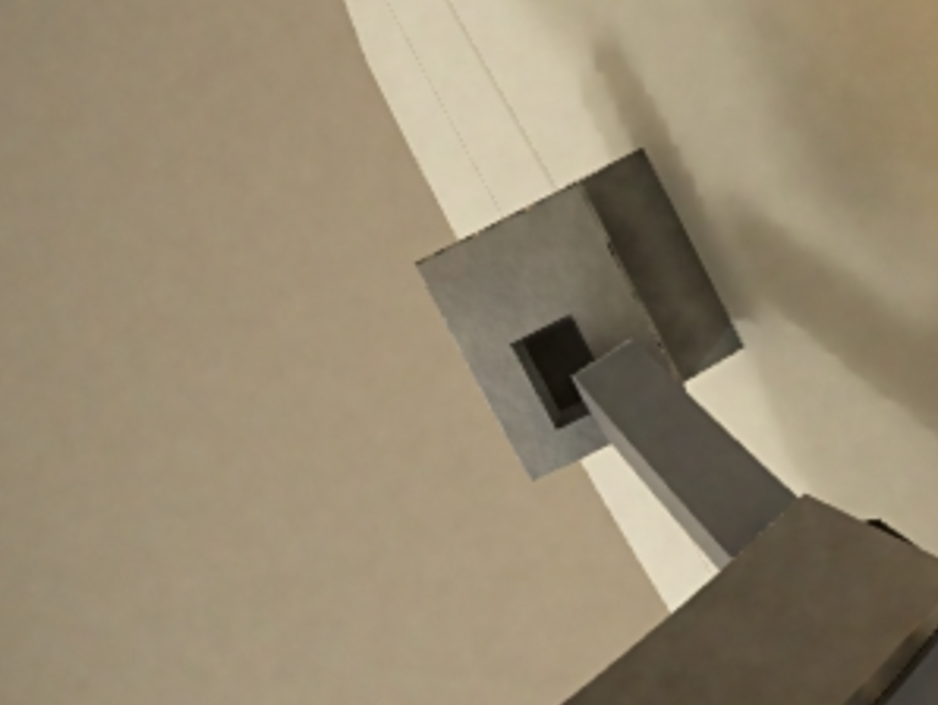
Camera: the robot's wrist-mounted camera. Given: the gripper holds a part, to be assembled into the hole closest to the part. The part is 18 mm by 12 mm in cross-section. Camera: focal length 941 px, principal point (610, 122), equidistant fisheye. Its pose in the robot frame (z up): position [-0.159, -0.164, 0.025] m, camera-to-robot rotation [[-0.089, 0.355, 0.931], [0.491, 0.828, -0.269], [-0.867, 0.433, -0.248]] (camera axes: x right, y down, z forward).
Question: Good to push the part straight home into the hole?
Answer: Not yet. Tilt the part's rear end 24.1 degrees left and 15.6 degrees toward the top of the picture, pivoting on its leading end. Shift the part 8.9 mm left and 0.6 mm toward the top of the picture. Then slide it straight in.
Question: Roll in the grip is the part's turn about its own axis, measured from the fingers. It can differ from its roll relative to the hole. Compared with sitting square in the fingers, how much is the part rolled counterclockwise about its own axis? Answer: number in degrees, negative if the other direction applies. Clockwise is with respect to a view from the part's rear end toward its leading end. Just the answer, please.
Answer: 1.7
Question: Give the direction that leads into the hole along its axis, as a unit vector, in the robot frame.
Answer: [0.95, -0.23, -0.22]
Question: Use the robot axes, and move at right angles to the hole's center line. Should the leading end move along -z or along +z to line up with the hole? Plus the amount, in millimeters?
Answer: +z, 7.4 mm
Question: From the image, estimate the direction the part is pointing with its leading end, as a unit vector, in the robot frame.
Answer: [0.78, -0.63, 0.04]
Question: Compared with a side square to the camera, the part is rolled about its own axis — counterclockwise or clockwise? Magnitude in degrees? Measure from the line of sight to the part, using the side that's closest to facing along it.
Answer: Clockwise, 11.3 degrees
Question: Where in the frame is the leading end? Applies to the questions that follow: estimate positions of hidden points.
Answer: (612, 382)
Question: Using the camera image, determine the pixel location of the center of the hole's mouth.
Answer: (563, 373)
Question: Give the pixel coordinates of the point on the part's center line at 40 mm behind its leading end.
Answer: (726, 505)
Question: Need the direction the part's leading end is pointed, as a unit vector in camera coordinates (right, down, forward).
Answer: [-0.41, -0.23, 0.88]
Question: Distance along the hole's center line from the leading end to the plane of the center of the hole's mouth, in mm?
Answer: Unclear when looking along the axis: about 0 to 19 mm. A side view would help.
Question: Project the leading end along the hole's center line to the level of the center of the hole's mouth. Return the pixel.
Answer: (611, 376)
